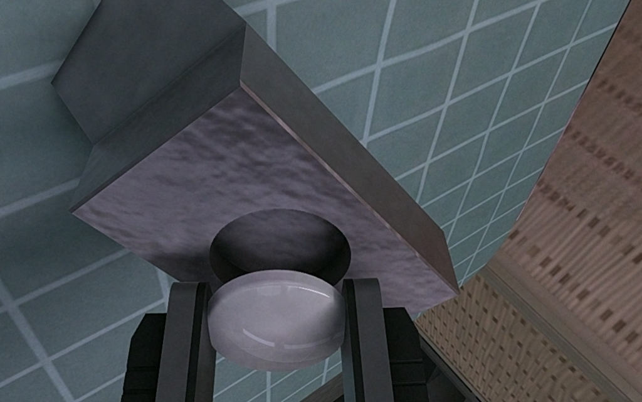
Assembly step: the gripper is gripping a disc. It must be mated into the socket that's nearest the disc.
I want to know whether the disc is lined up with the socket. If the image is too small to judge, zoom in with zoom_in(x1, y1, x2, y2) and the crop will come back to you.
zoom_in(190, 120, 420, 350)
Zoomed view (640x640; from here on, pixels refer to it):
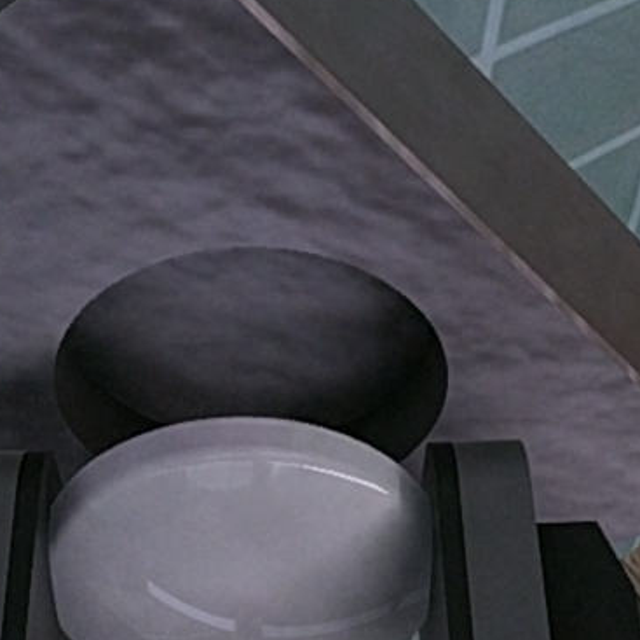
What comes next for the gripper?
Tilt the disc's back end 4 deg away from the viewer, pivoting on its leading end. Shift the disc 6 mm toward the viewer. Then guide it straight in.
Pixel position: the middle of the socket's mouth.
(252, 388)
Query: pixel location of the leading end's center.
(244, 500)
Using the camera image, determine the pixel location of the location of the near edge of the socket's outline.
(255, 246)
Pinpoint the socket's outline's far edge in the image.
(250, 507)
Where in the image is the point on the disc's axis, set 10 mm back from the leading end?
(242, 608)
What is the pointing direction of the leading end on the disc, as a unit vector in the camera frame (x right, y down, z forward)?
[-0.04, -0.64, 0.77]
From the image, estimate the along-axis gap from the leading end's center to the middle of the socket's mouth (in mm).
6 mm
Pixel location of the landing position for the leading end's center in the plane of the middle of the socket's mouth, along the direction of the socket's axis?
(245, 435)
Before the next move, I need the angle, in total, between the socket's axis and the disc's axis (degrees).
4 deg
